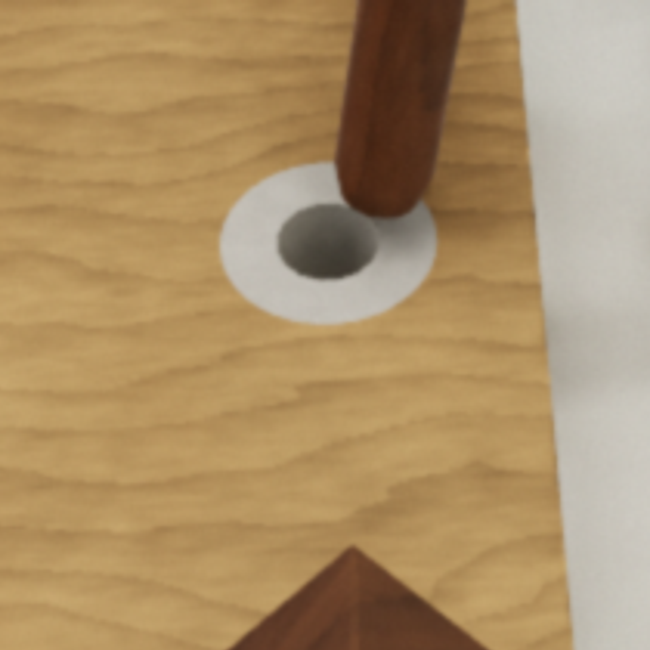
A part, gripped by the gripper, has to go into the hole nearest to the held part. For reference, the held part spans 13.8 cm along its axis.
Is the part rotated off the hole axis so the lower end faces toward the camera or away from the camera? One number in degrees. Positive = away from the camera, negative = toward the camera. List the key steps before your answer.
Lower end at (379, 194)
20 mm back along its center line: (406, 34)
If it were straight, that would be at (379, 50)
The difference has a component of 17.4 px away from the camera
At about 6.87 px/mm, that's 17.4 / 6.87 = 2.5 mm
Its top leans asin(2.5 / 20) = 7° that way, so its lower end points toward the camera
Answer: -7
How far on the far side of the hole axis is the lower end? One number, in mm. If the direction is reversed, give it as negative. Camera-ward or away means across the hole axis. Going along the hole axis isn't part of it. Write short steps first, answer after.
Lower end at (379, 194), hole at (328, 241)
Gap along the axis ≈ 3.5 mm
Pushed straight in, it lands at (379, 218)
Its miss has a component of 22.0 px away from the camera
Scale that way ≈ 6.7 px/mm
Offset = 22.0 / 6.7 = 3.3 mm
Answer: 3.3
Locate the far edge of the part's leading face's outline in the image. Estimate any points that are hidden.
(378, 167)
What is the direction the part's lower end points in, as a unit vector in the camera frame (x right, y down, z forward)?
[-0.08, 0.58, 0.81]
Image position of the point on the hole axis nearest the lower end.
(327, 218)
